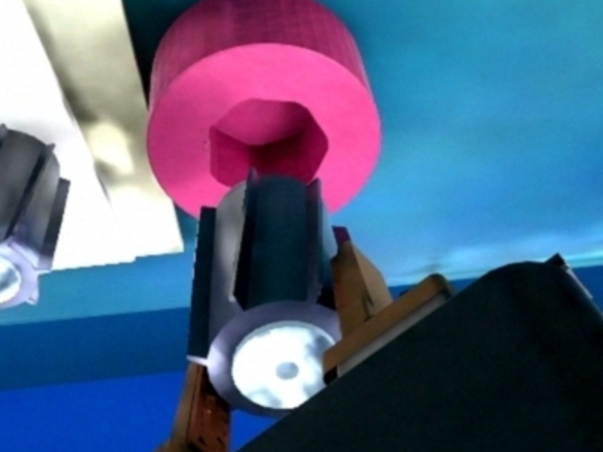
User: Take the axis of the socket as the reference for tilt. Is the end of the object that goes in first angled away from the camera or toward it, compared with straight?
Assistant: away

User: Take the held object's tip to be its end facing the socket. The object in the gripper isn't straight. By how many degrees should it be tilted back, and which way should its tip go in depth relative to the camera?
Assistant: 13°, tip toward the camera

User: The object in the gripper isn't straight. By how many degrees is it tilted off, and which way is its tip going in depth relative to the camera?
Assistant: 13°, tip away from the camera

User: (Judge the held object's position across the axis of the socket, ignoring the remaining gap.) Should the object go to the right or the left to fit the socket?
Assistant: It should go to the right.

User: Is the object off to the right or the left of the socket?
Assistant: It's off to the left.

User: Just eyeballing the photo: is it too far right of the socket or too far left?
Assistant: It's too far left.

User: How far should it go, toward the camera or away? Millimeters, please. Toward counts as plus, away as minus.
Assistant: -13.3 mm
